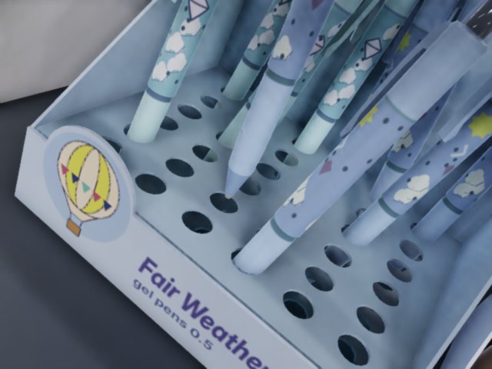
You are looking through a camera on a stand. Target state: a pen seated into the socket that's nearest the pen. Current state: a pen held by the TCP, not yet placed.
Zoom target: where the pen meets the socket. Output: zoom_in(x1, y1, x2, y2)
zoom_in(180, 130, 280, 230)
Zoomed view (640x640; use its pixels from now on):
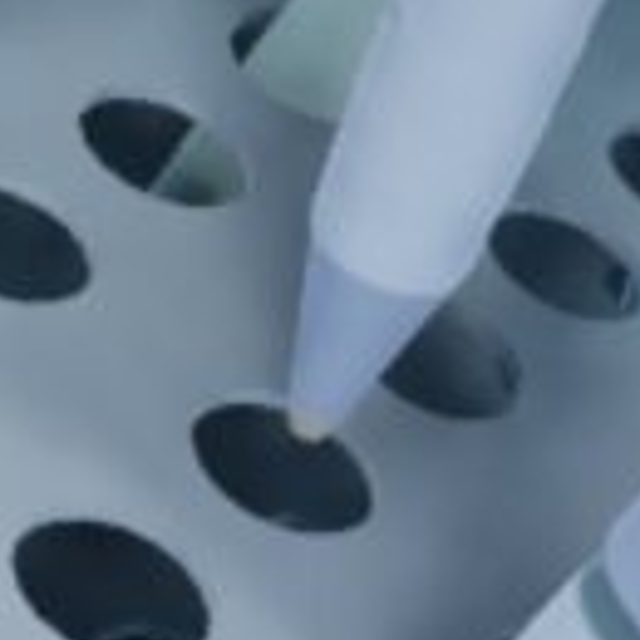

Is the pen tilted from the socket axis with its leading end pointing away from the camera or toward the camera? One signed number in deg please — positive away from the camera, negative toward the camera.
-3

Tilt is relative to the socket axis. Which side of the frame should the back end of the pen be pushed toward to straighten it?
Right
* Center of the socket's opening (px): [285, 461]
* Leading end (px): [306, 428]
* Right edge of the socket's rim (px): [377, 506]
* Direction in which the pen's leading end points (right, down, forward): [-0.35, 0.77, 0.53]
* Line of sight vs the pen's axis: 56 degrees
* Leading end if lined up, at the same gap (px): [304, 423]
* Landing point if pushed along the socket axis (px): [287, 466]
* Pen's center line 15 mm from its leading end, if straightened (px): [402, 233]
